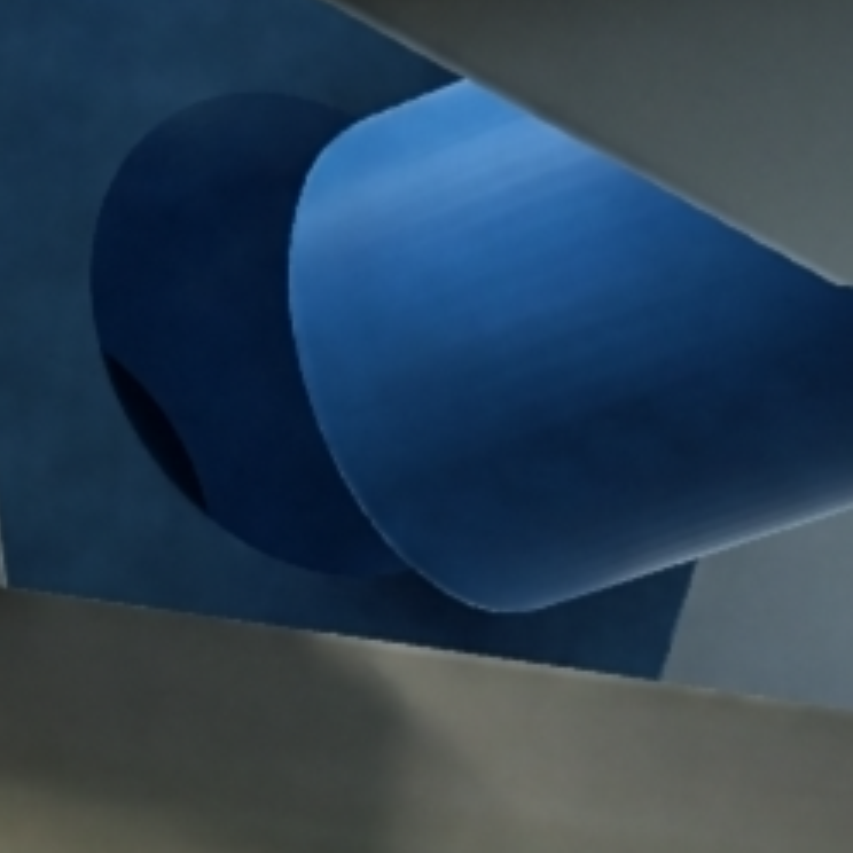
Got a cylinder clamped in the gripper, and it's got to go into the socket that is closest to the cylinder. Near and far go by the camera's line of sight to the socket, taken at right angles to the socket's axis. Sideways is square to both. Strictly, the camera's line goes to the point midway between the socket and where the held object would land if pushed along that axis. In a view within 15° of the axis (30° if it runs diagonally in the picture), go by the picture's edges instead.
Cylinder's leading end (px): [439, 368]
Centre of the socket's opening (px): [314, 330]
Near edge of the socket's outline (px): [138, 437]
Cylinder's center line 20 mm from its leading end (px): [740, 260]
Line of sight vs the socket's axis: 40°
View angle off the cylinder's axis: 58°
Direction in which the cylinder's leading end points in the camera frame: [-0.82, 0.29, 0.50]
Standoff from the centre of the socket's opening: 8 mm
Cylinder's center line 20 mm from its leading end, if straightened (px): [655, 238]
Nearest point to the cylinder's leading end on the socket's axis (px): [396, 278]
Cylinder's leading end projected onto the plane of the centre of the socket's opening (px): [356, 418]
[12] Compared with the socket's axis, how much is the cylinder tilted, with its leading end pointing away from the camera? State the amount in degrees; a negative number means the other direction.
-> -16
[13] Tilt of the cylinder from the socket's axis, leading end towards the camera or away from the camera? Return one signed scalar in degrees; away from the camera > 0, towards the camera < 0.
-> -16
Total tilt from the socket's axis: 19°
